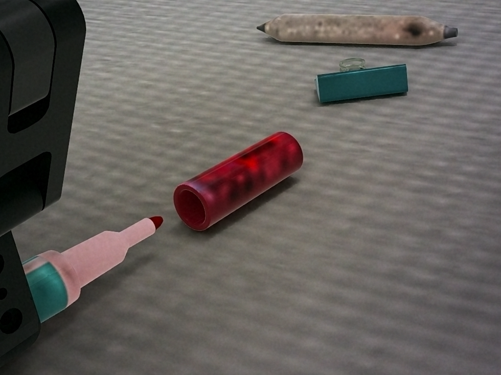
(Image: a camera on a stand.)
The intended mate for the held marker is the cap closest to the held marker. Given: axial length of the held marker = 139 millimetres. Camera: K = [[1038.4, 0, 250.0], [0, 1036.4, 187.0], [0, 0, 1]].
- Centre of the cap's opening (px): (190, 208)
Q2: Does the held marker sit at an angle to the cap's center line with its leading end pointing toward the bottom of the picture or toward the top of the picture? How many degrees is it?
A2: 0°
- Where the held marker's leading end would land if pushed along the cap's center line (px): (188, 202)
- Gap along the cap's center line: 11.7 mm
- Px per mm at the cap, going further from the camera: 2.0
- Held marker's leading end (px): (161, 219)
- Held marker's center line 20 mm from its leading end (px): (109, 248)
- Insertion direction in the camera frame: [0.66, -0.40, 0.64]
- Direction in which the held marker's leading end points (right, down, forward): [0.67, -0.39, 0.63]
